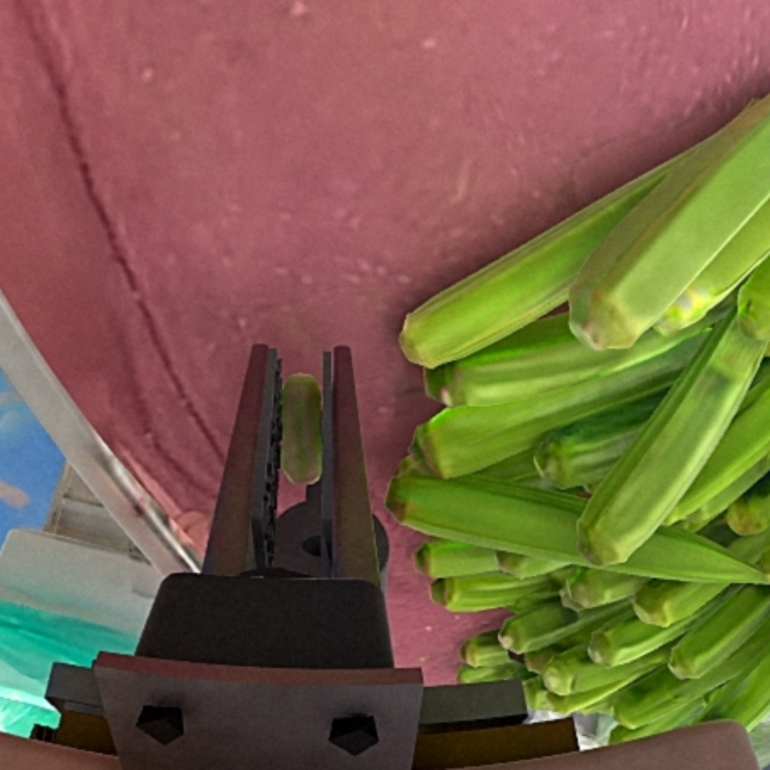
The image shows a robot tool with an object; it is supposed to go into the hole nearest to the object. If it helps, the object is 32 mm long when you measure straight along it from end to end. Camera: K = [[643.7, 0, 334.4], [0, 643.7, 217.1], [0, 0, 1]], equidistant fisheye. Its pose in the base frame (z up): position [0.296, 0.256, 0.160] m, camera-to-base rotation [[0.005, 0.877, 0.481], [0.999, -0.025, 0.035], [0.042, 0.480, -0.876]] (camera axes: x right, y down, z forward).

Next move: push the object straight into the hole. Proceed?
No. Tilt the object's tail end 12.8° nearer to the camera, pivoting on its leading end. Shift the object 4.5 mm to the right and 7.7 mm nearer to the camera. Then slide it straight in.
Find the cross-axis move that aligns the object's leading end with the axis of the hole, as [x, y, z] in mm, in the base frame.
[-0.1, 4.8, 7.5]
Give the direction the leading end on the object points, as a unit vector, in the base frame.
[0.97, 0.03, 0.22]
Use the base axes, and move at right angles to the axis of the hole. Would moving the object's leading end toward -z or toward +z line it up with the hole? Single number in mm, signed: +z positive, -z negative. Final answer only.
+7.5
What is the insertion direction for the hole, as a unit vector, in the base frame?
[1.00, 0.02, 0.00]
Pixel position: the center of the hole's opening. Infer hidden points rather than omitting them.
(326, 545)
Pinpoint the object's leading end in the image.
(304, 478)
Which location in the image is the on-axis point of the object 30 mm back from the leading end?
(295, 384)
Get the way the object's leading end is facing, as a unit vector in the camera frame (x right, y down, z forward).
[0.04, 0.96, 0.28]
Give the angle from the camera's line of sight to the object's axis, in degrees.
50.9°
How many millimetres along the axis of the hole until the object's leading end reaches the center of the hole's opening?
23.0 mm
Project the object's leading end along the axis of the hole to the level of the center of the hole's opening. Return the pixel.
(308, 525)
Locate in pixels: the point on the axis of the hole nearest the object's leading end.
(323, 499)
